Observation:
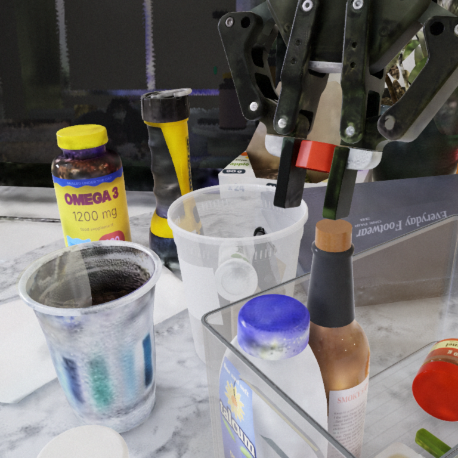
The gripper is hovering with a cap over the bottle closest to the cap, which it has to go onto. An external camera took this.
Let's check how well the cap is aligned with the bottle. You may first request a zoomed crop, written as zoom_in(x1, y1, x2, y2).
zoom_in(260, 110, 430, 280)
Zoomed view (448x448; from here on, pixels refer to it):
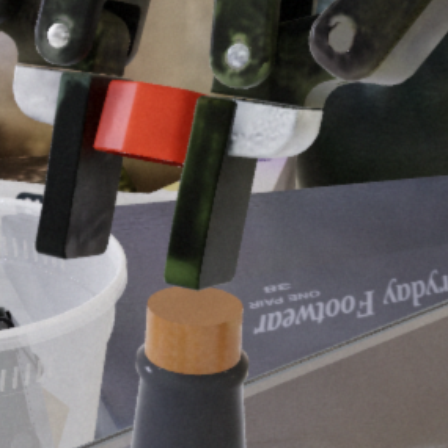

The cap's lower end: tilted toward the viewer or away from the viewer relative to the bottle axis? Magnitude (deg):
22° toward

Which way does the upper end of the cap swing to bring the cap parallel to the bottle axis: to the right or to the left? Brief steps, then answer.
Lower end at [152, 160]
10 mm back along its center line: [163, 110]
If it were straight, that would be at [154, 112]
The difference has a component of 8.2 px to the right
At about 5.11 px/mm, that's 8.2 / 5.11 = 1.6 mm
Its upper end leans asin(1.6 / 10) = 9° that way, so its lower end points to the left
Answer: left

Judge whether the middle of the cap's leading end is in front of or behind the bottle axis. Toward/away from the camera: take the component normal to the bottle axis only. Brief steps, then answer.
Lower end at [152, 160], bottle at [194, 304]
Gap along the axis ≈ 34.6 mm
Pushed straight on, it lands at [147, 315]
Its miss has a component of 13.0 px toward the viewer
Scale that way ≈ 2.0 px/mm
Offset = 13.0 / 2.0 = 6.5 mm
Answer: in front
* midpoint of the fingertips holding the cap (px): [134, 267]
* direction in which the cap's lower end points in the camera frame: [-0.19, 0.98, 0.10]
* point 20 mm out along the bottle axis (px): [199, 217]
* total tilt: 24°
